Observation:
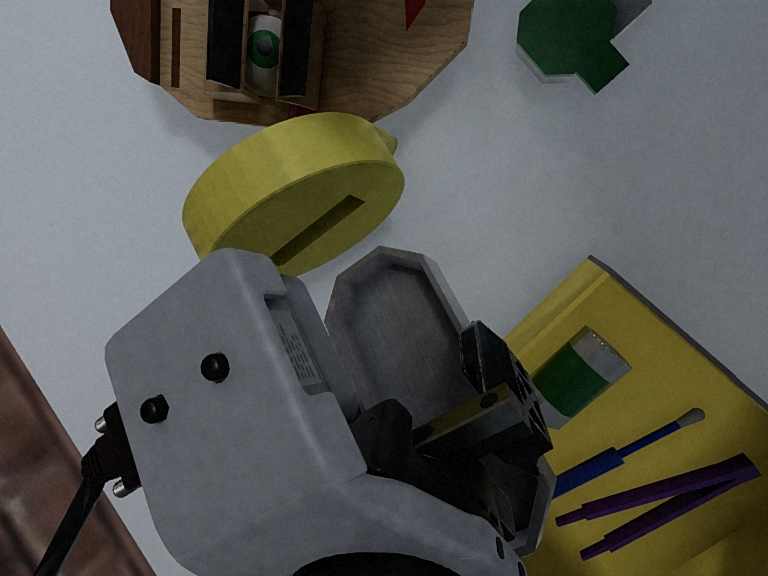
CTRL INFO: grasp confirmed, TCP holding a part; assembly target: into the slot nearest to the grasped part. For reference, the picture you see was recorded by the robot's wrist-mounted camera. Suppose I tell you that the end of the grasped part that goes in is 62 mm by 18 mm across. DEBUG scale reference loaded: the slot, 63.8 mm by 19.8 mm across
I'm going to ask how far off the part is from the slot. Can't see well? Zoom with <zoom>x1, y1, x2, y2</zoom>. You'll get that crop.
<zoom>180, 50, 570, 440</zoom>
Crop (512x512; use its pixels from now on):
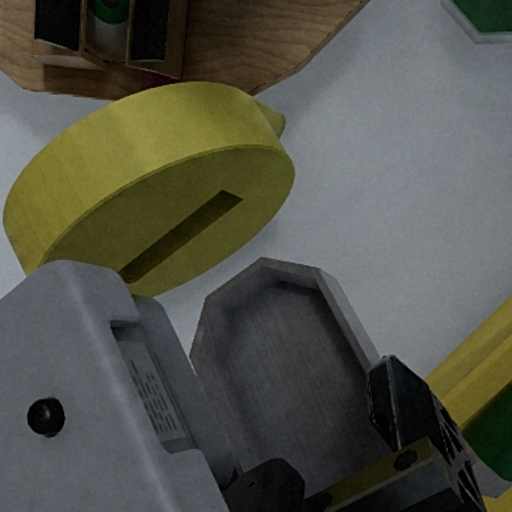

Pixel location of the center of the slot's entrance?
(174, 240)

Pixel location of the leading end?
(244, 282)

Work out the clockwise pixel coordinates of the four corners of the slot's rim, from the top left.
(104, 281), (222, 189), (244, 199), (133, 284)

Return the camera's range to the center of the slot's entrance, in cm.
24.0 cm

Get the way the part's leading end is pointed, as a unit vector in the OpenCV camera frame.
[-0.40, -0.83, 0.38]

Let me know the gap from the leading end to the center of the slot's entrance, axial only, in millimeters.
31.1

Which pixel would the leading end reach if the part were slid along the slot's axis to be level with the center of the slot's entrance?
(207, 217)

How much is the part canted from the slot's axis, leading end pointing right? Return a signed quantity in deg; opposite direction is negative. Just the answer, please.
4.3

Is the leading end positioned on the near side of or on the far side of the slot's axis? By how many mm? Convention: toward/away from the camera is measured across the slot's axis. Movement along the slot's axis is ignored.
3.9 mm to the near side

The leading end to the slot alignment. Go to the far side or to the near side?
Far side

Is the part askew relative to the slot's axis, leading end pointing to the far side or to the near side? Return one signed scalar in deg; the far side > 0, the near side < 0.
11.0

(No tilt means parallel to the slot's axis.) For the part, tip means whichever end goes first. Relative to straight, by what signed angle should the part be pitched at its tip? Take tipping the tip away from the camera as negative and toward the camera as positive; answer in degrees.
+11.0°

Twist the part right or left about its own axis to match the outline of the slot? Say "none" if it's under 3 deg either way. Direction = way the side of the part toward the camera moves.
none
